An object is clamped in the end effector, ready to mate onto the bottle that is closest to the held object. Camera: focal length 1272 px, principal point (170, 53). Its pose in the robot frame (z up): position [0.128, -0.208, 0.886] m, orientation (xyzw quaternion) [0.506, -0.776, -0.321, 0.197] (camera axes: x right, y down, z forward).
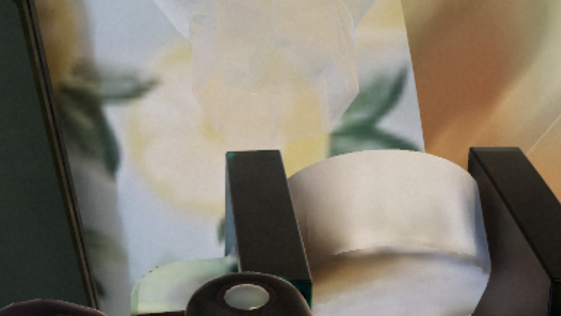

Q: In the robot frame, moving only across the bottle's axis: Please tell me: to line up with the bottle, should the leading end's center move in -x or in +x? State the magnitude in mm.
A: +x, 9.7 mm
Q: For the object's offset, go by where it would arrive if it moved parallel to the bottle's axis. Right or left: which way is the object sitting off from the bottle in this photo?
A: right
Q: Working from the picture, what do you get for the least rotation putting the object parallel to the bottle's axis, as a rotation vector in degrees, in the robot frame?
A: [2, 10, 0]
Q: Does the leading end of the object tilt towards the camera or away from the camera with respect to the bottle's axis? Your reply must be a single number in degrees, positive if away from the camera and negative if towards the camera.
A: -10
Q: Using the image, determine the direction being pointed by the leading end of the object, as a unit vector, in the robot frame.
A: [0.17, -0.04, -0.98]
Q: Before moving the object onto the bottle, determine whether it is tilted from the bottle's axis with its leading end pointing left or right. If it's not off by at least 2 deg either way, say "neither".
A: neither
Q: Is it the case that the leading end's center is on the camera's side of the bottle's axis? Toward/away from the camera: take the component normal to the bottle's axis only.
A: No
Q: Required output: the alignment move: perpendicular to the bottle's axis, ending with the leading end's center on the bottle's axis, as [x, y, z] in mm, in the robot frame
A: [9.7, 9.5, 0.0]
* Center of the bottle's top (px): (274, 91)
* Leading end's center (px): (372, 200)
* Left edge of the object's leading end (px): (265, 209)
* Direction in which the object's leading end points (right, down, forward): [-0.01, -0.81, 0.58]
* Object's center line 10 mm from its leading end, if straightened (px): (380, 261)
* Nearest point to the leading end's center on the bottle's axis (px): (279, 174)
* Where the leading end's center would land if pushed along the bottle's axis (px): (362, 117)
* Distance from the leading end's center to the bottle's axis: 13.6 mm
